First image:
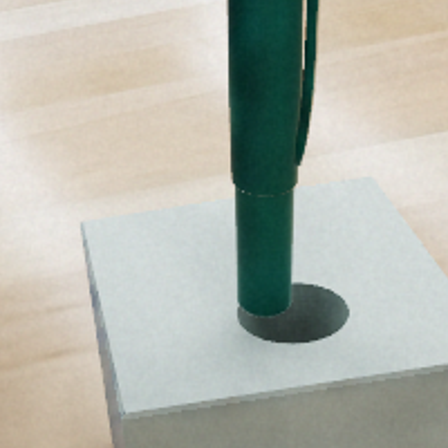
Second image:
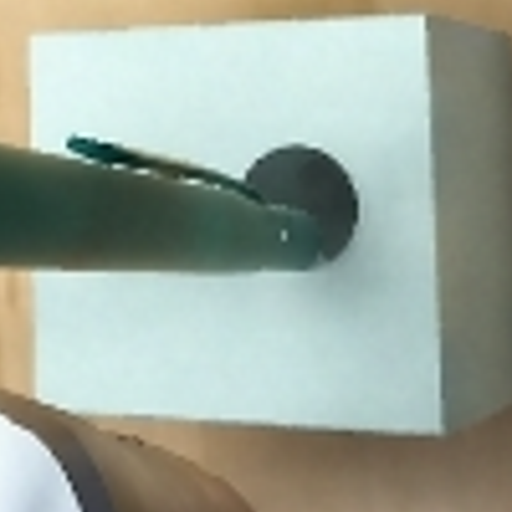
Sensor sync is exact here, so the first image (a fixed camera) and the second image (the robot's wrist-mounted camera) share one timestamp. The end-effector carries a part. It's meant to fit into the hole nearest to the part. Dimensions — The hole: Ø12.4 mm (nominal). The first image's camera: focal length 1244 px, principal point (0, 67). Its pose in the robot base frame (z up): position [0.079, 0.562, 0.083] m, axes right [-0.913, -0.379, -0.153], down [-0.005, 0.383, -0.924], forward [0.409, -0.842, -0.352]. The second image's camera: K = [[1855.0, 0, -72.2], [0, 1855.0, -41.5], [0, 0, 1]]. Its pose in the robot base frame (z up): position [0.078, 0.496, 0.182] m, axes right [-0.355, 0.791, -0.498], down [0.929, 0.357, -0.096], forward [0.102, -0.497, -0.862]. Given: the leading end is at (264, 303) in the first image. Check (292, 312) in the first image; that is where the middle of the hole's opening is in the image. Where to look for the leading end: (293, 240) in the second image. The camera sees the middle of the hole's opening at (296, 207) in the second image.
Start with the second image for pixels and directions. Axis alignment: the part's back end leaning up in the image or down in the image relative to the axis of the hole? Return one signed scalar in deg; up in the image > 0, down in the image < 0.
+4
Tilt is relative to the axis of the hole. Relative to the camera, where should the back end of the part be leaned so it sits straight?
Away from the camera
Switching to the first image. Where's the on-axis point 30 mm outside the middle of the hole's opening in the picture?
(272, 66)
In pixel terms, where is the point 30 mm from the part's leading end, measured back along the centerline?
(265, 60)
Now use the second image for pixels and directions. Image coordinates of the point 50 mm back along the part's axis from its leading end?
(113, 217)
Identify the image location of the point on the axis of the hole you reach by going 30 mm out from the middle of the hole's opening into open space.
(181, 214)
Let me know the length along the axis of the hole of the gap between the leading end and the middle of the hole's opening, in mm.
2 mm
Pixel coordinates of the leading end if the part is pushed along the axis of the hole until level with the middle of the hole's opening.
(299, 239)
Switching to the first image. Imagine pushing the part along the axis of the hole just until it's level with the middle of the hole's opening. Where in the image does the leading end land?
(265, 317)
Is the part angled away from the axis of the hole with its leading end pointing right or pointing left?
left
